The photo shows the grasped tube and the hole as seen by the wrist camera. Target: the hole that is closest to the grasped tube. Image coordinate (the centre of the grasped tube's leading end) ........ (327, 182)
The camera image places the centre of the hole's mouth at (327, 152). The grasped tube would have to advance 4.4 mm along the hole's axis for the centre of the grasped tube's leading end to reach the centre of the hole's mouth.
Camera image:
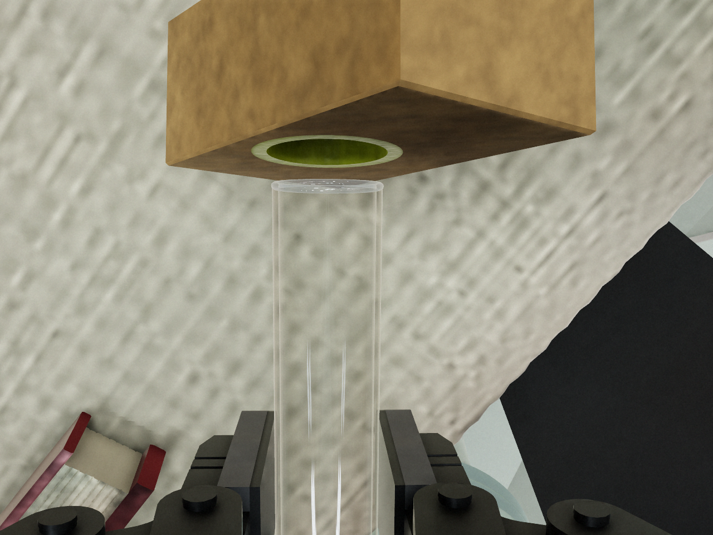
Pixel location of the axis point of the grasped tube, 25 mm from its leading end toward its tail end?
(327, 316)
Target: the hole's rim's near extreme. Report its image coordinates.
(327, 138)
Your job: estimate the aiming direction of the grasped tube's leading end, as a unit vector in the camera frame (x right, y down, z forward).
[0.01, -0.99, -0.17]
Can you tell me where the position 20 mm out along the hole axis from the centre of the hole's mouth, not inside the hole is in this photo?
(326, 266)
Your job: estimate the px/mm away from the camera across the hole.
1.2
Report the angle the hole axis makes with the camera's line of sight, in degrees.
77.7
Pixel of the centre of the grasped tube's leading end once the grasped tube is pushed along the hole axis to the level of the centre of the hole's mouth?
(327, 158)
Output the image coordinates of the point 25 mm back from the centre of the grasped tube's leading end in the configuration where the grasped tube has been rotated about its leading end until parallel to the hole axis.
(326, 320)
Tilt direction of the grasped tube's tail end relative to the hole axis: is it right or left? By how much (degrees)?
0.1 deg right
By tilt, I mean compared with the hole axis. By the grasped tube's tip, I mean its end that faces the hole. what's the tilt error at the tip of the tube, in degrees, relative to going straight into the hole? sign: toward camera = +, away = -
+13.6°
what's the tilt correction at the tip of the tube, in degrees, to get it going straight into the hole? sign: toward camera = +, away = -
-13.6°
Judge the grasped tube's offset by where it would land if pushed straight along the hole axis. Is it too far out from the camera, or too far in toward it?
Too far out from the camera, 4 mm.
